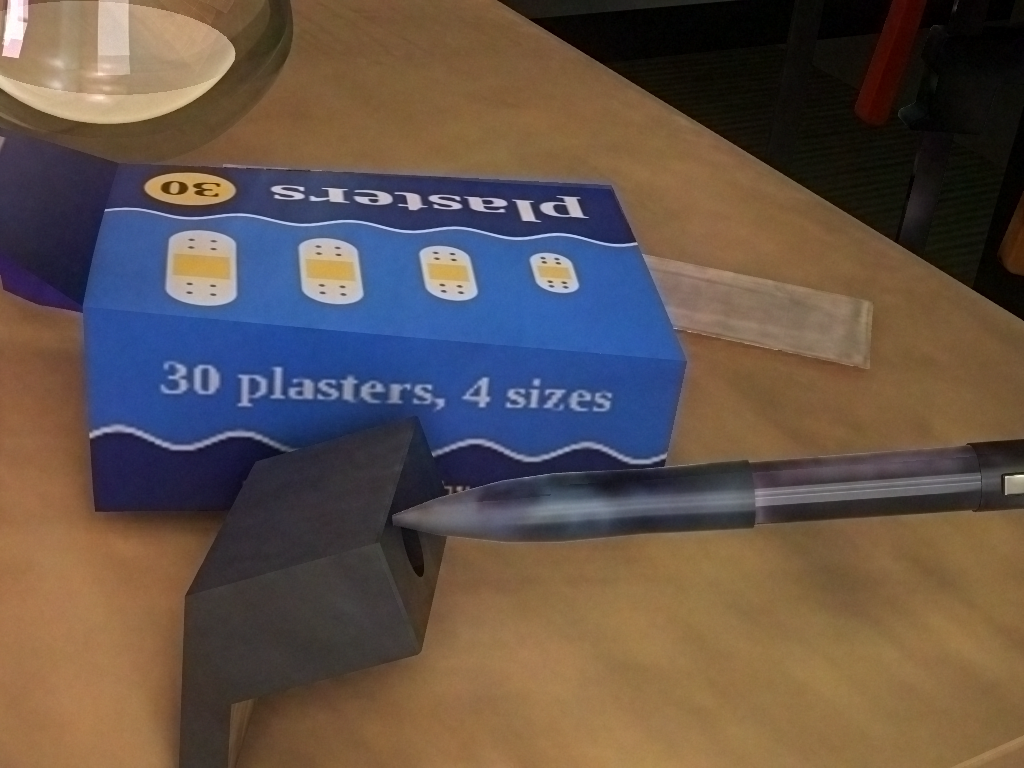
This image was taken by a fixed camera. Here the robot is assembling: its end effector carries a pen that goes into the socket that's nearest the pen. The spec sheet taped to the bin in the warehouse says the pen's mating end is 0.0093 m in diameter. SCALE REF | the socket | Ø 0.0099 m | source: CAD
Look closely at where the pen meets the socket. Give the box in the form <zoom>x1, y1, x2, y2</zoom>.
<zoom>320, 370, 610, 660</zoom>
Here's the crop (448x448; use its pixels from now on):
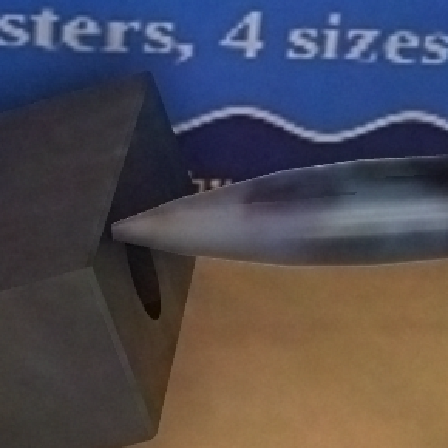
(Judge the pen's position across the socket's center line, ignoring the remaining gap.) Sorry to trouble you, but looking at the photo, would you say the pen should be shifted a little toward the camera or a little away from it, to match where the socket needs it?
away
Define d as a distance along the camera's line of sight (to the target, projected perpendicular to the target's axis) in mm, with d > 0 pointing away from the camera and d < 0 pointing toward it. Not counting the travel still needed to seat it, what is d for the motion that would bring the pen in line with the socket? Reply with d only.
9.7
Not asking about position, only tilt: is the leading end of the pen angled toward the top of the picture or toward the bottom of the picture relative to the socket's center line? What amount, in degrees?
11 degrees up
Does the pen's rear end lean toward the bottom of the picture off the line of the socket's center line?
Yes
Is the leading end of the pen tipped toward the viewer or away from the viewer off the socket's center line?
Toward
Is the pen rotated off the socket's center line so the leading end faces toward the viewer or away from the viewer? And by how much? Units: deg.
11 degrees toward
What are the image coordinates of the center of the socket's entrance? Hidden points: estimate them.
(143, 269)
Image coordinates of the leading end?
(112, 231)
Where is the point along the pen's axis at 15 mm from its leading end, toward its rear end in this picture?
(276, 219)
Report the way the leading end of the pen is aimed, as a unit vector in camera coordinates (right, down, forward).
[-1.00, 0.07, -0.01]
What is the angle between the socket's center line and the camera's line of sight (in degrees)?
76
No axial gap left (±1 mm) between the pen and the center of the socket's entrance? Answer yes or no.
Yes
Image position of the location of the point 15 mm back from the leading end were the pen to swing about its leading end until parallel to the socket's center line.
(268, 188)
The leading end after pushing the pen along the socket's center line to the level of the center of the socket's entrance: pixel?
(106, 233)
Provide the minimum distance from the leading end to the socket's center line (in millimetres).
10.5
